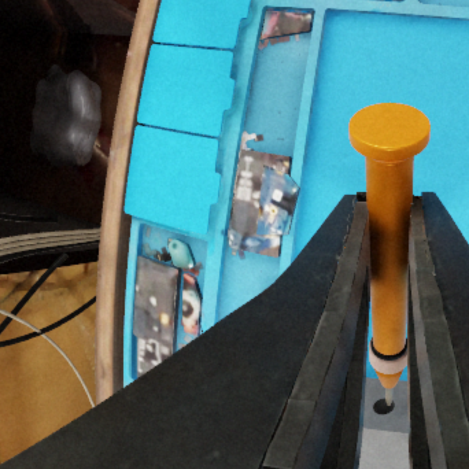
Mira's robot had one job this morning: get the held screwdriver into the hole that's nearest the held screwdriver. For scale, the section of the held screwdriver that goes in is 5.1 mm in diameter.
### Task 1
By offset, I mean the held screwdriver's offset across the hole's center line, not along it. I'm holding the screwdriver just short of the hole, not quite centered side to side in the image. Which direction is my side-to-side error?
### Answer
Rightward.
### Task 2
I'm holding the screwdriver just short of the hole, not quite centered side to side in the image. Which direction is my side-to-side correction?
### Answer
Leftward.
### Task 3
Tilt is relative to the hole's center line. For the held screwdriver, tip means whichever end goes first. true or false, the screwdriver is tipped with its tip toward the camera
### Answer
false
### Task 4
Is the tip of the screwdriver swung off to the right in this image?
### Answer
No.
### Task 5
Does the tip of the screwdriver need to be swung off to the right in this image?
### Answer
Yes.
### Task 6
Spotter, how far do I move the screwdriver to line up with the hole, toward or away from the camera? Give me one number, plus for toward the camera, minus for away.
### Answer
-5.5 mm
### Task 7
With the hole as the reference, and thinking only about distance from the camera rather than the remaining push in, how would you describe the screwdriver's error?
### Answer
Closer to the camera than the target
